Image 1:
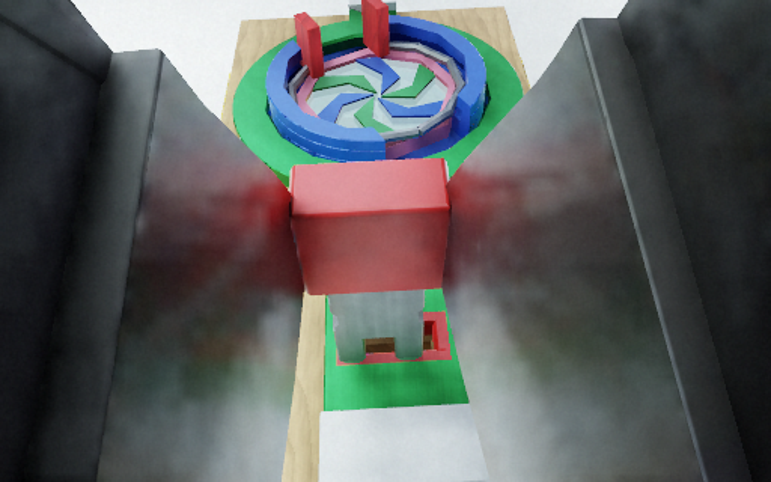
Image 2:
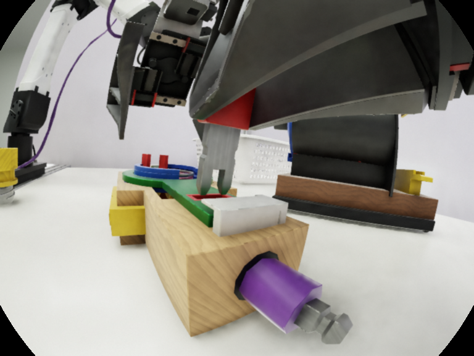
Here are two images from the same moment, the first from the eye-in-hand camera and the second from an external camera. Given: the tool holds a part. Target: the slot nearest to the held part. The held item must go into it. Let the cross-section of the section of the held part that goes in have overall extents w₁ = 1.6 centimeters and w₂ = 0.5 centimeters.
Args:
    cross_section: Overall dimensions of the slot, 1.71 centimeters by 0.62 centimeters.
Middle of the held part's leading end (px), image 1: (380, 356)
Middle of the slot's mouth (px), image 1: (392, 337)
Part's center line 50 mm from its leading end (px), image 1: (370, 194)
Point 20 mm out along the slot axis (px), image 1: (389, 275)
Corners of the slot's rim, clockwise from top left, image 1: (349, 327), (433, 322), (436, 348), (350, 353)
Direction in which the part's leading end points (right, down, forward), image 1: [0.02, 0.58, 0.81]
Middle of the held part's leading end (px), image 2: (212, 194)
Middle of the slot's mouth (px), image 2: (211, 196)
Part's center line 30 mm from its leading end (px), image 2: (222, 129)
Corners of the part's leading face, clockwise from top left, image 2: (197, 193), (223, 192), (227, 195), (200, 196)
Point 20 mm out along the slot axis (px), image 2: (214, 156)
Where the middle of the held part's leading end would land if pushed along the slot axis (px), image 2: (212, 199)
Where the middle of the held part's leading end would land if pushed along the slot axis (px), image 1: (381, 363)
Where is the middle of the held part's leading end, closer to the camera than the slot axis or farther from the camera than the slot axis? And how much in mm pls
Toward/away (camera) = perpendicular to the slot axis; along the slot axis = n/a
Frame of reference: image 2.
Closer, 7 mm
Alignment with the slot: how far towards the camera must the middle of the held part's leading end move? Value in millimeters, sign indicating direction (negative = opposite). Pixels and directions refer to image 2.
-7
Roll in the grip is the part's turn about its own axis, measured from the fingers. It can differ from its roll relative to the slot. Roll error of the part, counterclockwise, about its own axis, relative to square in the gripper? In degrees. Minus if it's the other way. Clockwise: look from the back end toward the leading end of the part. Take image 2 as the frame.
0
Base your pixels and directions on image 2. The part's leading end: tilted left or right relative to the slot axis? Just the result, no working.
Left
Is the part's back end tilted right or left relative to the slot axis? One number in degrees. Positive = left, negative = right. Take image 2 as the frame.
-4
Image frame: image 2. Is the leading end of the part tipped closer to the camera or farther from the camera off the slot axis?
Farther
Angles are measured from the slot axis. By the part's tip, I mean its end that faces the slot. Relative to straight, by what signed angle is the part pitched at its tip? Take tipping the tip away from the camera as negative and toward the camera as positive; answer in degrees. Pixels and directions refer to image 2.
-6°
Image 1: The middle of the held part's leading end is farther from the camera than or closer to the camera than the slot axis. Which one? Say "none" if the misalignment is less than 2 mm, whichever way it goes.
Closer
